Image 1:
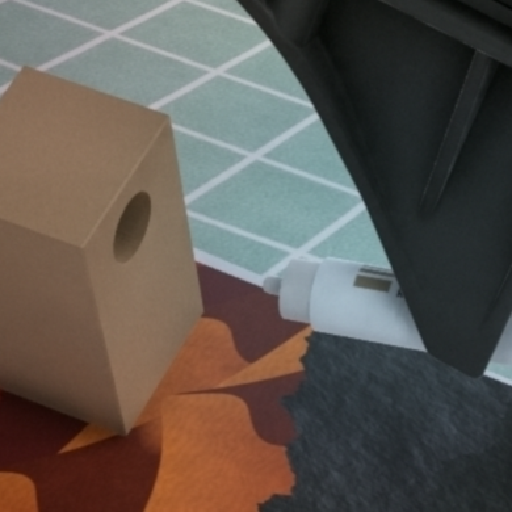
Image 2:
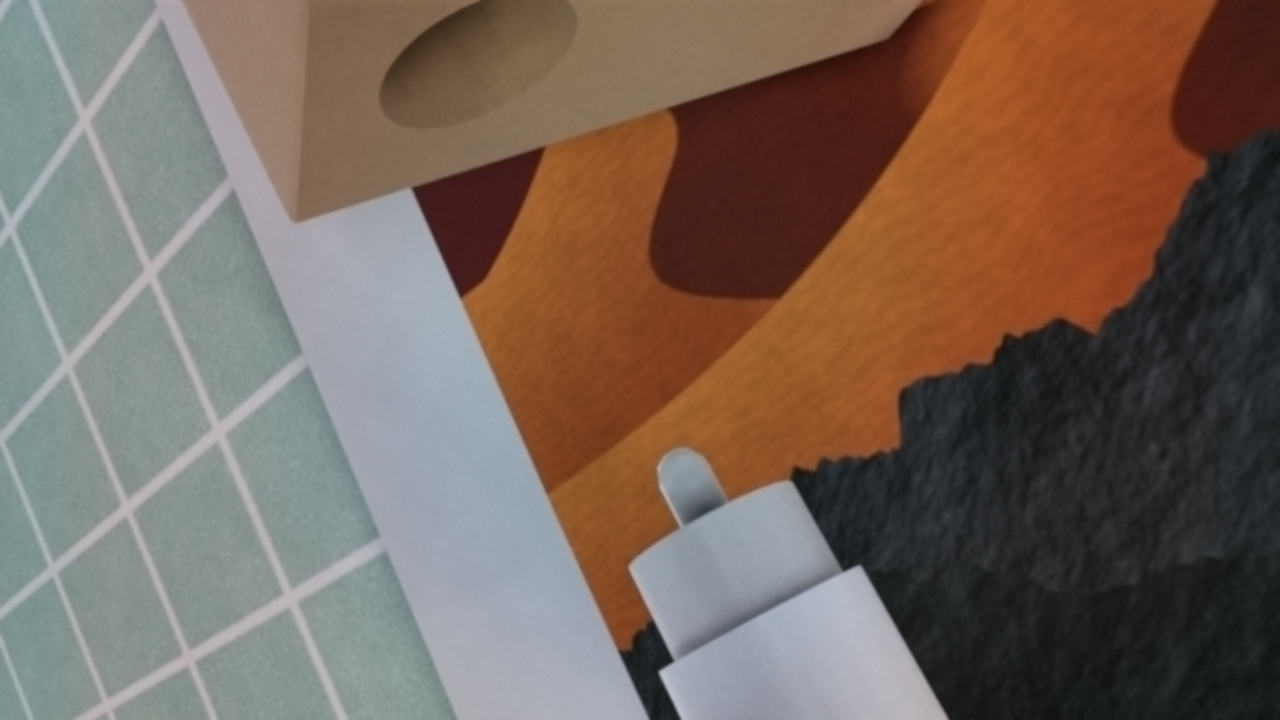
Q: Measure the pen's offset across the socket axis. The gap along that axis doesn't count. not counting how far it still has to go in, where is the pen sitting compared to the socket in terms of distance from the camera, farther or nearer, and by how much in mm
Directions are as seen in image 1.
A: nearer, 1 mm
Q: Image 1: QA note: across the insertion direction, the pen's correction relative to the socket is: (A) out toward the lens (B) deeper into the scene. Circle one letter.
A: B
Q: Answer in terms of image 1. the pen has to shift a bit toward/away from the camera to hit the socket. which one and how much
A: away, 1 mm
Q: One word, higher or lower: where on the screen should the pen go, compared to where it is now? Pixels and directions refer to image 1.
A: higher
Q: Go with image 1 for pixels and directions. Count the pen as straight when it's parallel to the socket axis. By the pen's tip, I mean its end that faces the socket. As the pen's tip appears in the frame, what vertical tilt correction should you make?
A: Tip tilted up
